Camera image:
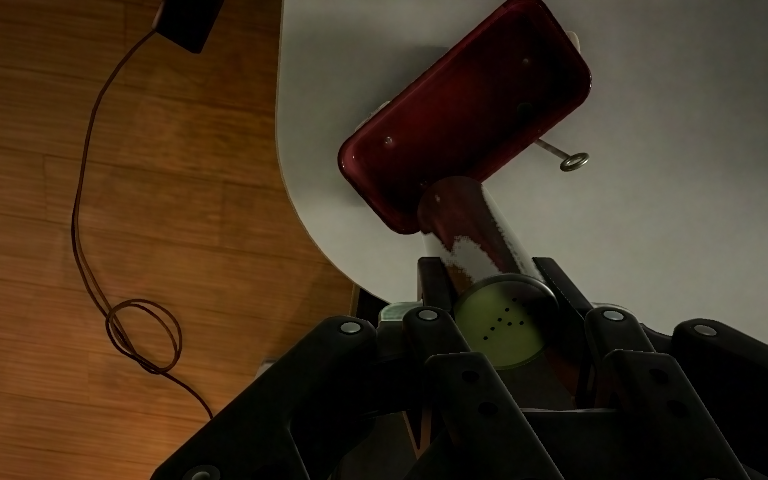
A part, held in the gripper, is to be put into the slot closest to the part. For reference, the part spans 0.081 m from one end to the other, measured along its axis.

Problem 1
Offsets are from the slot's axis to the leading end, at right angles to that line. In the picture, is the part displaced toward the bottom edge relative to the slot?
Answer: Yes
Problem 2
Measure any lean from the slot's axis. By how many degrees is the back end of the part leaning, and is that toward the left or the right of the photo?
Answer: 4°, toward the right.
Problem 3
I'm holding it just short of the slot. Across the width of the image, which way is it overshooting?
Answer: To the left.
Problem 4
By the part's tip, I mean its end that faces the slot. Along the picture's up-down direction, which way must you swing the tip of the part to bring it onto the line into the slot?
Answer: Downward
